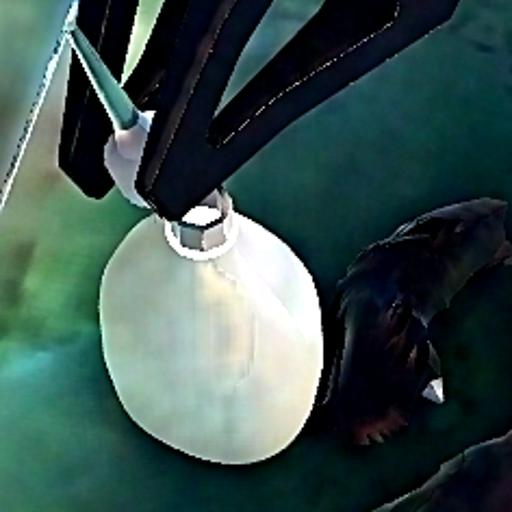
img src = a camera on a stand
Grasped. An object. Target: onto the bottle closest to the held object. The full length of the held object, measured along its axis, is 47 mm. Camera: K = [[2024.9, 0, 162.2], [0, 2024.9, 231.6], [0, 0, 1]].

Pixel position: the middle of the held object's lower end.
[160, 173]
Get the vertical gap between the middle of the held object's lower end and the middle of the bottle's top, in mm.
4.4 mm
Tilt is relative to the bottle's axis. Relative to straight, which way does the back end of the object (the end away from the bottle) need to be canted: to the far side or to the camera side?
Camera side
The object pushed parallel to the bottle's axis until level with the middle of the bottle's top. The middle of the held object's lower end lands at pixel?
[161, 186]
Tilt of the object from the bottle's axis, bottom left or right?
right
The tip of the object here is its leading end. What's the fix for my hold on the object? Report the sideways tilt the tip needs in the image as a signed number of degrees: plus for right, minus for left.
-16°
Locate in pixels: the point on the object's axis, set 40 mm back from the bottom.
[84, 49]
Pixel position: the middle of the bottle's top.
[200, 204]
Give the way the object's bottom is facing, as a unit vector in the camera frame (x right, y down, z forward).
[0.34, 0.52, 0.78]
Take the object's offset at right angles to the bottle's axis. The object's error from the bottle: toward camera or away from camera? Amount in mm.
Away from camera, 5.1 mm.
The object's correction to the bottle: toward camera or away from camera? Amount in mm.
Toward camera, 5.1 mm.
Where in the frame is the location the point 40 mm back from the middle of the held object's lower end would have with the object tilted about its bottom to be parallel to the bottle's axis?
[145, 44]
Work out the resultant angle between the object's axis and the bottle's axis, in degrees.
16 deg
